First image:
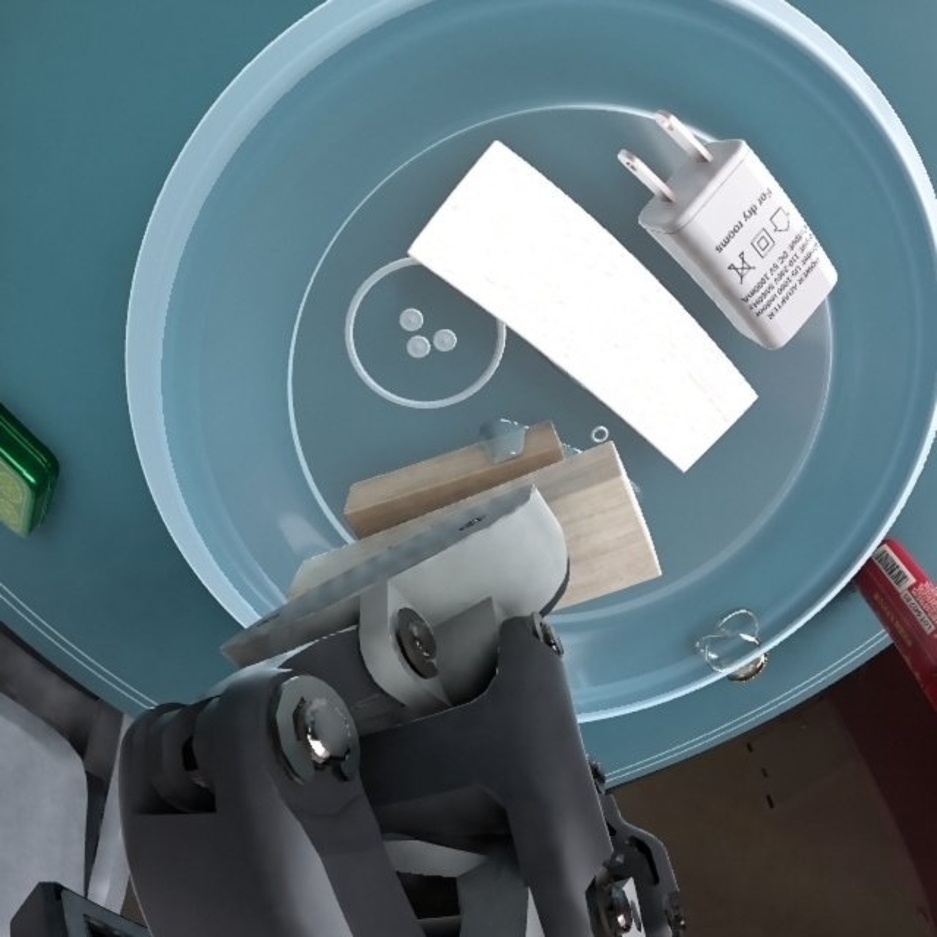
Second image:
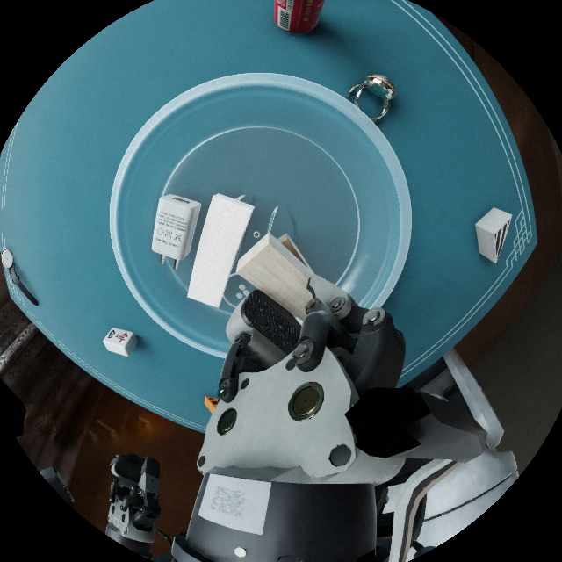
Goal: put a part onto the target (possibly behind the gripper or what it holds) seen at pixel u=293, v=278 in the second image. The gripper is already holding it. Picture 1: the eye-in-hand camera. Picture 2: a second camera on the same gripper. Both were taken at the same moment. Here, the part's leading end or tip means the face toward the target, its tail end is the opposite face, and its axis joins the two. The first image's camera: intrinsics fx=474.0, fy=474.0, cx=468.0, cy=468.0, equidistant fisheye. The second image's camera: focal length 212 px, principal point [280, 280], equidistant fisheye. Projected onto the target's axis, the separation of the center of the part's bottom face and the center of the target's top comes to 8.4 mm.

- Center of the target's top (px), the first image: [466, 523]
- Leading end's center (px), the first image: [463, 552]
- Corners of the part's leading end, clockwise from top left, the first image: [302, 560], [611, 439], [650, 535], [362, 625]
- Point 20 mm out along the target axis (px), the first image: [469, 577]
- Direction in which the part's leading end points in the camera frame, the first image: [0.11, -0.52, 0.85]
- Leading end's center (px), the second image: [297, 284]
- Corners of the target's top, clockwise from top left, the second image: [254, 259], [287, 237], [327, 295], [296, 312]
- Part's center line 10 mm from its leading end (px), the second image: [299, 293]
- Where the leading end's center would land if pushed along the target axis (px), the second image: [296, 278]
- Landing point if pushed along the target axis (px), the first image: [462, 531]
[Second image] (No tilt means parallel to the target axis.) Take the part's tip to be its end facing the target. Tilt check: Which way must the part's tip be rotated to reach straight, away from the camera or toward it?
The tip must be rotated 8.5° away from the camera.
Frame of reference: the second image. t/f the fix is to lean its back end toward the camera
true
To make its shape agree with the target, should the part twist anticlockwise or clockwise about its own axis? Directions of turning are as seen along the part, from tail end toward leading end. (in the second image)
Clockwise
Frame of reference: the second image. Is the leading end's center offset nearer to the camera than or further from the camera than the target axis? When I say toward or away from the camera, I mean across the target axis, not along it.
Further
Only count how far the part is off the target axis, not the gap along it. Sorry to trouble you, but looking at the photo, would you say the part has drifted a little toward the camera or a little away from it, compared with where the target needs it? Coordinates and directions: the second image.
away
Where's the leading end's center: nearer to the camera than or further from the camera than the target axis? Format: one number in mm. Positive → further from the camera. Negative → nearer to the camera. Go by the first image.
3
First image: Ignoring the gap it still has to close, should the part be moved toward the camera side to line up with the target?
Yes
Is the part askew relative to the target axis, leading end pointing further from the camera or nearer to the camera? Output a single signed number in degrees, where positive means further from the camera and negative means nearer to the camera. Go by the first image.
1.4
